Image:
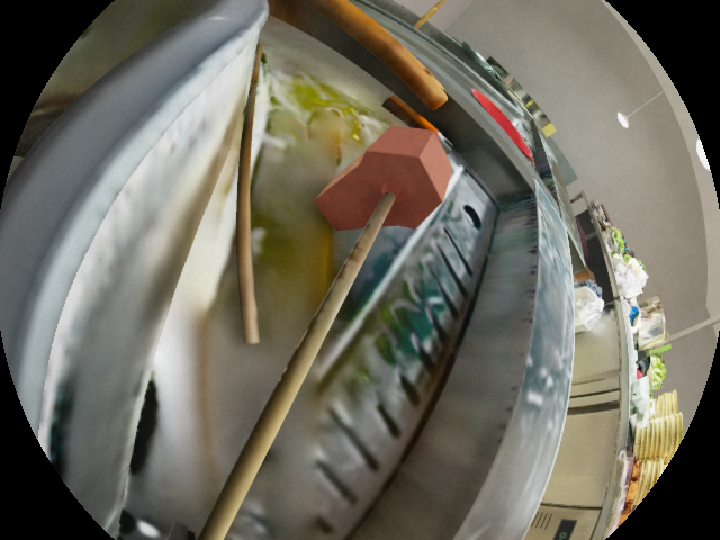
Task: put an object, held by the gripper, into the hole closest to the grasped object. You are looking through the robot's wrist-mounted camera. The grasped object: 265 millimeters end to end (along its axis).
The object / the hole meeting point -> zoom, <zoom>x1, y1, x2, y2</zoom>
<zoom>330, 150, 450, 270</zoom>
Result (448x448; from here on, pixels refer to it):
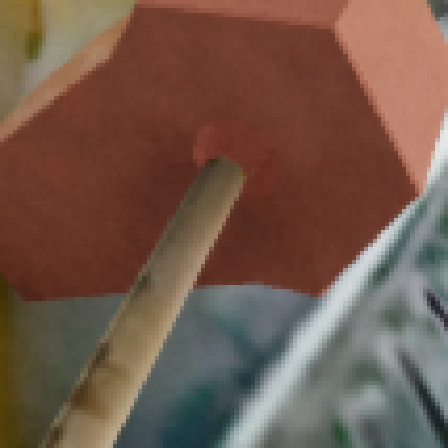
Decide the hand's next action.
It's lined up and straight, so slide it straight in.
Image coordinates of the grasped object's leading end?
(226,170)
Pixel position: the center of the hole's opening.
(236,159)
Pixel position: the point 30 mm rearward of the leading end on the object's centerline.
(117,369)
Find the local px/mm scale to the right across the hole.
9.6
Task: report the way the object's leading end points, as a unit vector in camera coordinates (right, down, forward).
[0.38, -0.75, 0.54]
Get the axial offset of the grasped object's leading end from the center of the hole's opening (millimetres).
1 mm
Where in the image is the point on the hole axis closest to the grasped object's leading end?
(235,162)
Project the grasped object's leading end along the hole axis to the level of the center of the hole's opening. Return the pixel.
(227,167)
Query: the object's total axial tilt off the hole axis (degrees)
1°
